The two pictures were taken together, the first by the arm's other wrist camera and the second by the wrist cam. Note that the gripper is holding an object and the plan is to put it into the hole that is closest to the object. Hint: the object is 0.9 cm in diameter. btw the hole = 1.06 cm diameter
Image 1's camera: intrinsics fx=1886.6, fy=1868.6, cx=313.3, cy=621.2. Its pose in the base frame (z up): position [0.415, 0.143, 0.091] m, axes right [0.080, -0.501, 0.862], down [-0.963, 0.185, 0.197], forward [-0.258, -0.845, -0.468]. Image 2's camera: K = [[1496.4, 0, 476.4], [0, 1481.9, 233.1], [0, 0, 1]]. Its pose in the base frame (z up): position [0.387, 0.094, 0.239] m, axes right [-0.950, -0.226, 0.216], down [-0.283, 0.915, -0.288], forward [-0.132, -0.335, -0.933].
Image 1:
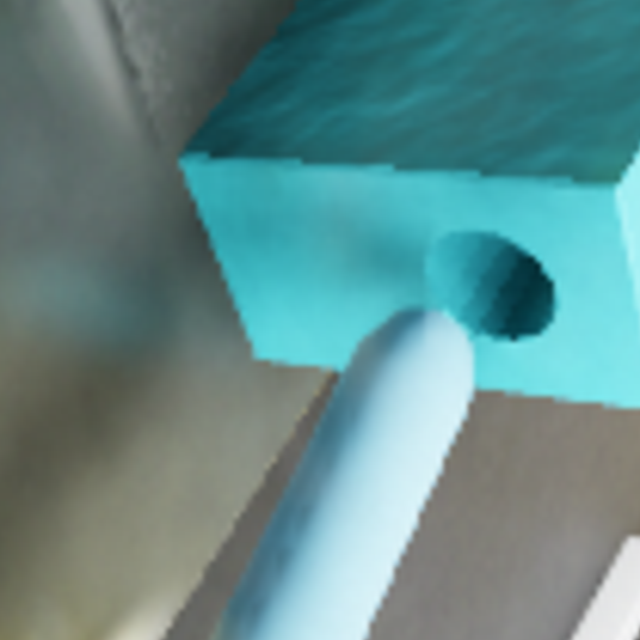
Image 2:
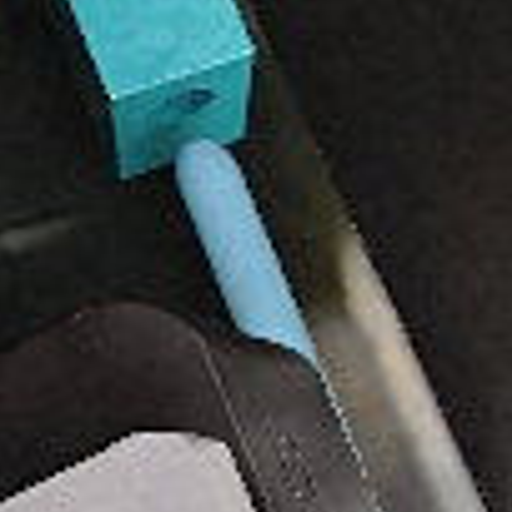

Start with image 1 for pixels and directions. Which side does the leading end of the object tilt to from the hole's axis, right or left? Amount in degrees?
5° left

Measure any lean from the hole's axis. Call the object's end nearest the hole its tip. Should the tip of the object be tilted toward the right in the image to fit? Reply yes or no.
yes

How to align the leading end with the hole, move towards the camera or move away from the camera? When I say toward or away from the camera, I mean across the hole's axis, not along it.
Towards

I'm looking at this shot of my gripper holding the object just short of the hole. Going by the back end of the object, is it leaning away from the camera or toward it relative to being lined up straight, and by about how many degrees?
Toward the camera, 6°

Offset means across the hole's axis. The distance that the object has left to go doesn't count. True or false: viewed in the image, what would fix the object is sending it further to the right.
True

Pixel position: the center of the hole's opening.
[490, 286]

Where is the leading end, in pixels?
[426, 343]

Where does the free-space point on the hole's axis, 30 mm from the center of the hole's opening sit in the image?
[310, 579]

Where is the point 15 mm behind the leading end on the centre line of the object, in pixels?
[359, 485]

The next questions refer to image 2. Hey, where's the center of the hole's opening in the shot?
[180, 106]

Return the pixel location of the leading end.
[197, 151]

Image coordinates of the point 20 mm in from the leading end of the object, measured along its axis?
[246, 269]

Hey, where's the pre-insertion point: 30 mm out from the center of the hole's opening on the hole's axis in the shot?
[259, 290]

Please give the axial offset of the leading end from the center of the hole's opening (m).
0.007

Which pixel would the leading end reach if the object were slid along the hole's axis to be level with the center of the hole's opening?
[180, 111]

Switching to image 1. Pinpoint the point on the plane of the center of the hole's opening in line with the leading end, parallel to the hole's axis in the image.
[463, 284]
